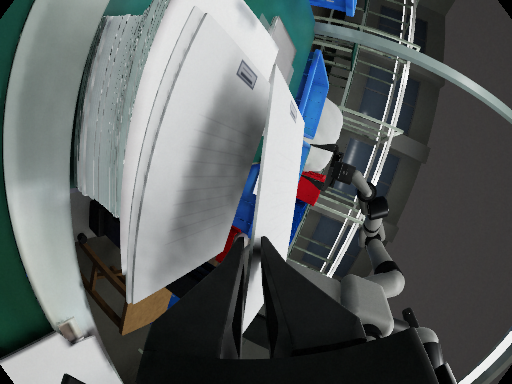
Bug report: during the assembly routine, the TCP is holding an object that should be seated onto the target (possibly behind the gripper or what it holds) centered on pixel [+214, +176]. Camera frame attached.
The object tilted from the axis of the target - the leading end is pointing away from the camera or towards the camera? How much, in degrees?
Away, 3 degrees
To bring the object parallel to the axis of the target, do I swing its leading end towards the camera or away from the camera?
Towards
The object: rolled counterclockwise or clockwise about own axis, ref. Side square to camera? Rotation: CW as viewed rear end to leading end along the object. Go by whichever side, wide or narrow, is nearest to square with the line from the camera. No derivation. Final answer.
Counterclockwise
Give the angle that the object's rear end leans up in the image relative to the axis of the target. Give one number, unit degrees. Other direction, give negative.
13
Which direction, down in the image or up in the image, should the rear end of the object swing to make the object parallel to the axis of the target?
Down
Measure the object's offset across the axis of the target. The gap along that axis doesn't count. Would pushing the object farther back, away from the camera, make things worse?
Yes
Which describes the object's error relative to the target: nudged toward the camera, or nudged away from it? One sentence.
It's nudged away from the camera.
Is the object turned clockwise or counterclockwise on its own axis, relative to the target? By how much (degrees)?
Clockwise, 3 degrees
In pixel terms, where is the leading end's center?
(280, 202)
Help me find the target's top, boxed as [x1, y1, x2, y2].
[133, 11, 276, 305]
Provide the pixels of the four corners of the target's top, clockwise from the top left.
(207, 11), (276, 93), (223, 251), (133, 305)
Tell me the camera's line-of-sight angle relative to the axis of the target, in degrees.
61 degrees
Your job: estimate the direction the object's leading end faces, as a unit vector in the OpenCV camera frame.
[-0.93, -0.14, 0.34]
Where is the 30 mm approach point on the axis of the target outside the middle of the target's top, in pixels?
(256, 193)
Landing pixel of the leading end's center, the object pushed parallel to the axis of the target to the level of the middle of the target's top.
(234, 183)
